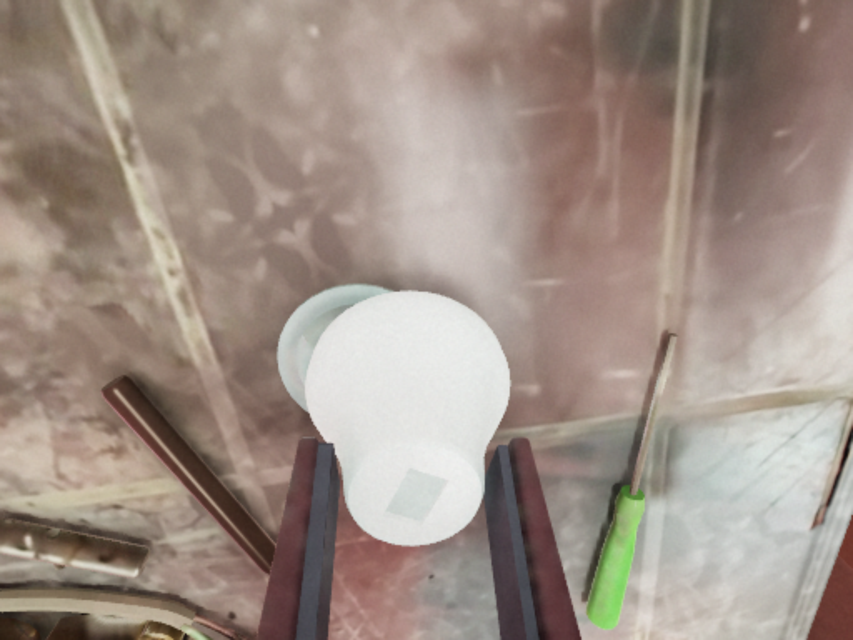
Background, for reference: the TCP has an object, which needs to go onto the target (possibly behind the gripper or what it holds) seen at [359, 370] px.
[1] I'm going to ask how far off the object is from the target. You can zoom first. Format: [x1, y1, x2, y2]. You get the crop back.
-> [240, 260, 580, 600]
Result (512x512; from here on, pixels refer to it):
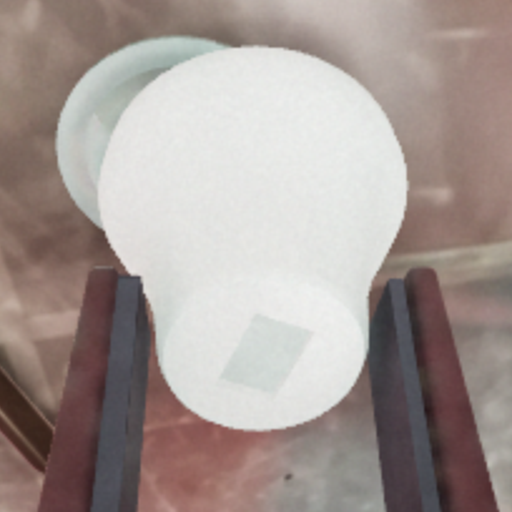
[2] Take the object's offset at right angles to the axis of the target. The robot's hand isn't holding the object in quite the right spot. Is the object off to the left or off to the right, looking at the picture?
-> It's off to the right.
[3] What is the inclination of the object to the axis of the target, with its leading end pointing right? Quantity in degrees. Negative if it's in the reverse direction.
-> -1
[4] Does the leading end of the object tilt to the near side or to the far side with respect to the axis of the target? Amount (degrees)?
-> Near side, 1°
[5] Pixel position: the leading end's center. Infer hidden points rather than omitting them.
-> (253, 179)
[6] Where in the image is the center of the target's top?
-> (179, 167)
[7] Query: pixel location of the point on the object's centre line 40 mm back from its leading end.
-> (262, 322)
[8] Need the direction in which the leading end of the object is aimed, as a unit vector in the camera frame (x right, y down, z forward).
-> [-0.07, -0.42, 0.91]
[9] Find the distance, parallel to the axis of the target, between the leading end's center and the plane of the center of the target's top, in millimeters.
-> 3 mm
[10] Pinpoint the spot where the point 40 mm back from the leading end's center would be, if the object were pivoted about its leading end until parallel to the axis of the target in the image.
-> (260, 317)
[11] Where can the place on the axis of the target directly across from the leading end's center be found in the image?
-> (178, 173)
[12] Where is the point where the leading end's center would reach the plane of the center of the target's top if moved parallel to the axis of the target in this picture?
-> (253, 172)
